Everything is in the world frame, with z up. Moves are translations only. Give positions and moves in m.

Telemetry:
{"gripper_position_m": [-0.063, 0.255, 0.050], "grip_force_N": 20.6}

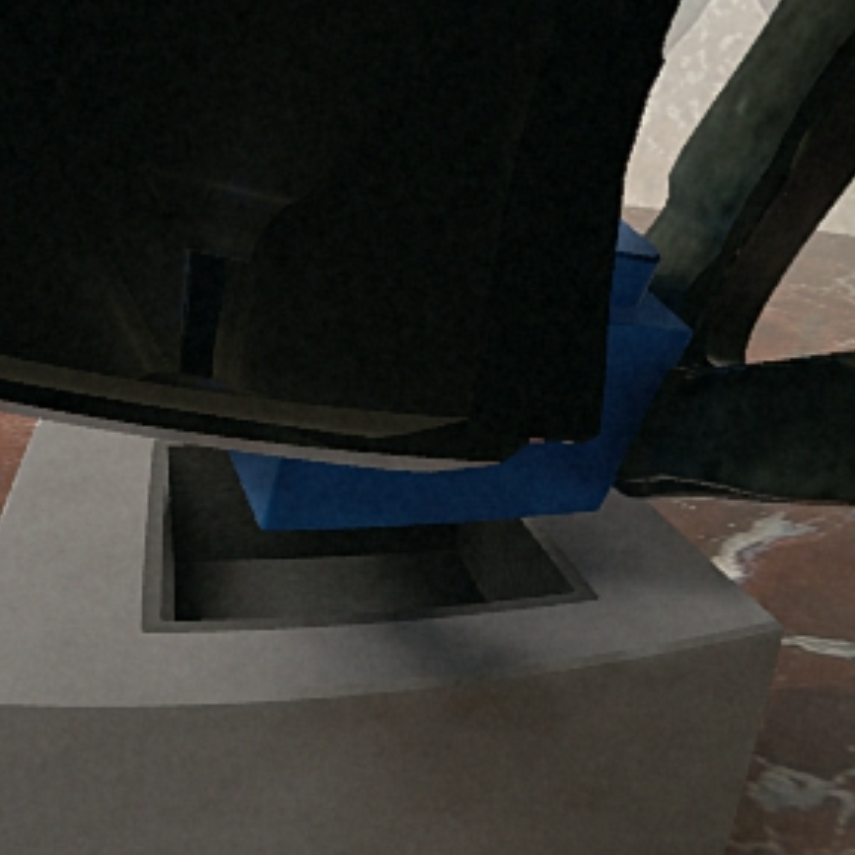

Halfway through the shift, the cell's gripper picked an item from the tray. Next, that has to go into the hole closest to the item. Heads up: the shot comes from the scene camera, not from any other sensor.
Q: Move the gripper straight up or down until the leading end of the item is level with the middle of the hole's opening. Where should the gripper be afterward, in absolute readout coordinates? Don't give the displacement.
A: [-0.063, 0.255, 0.039]
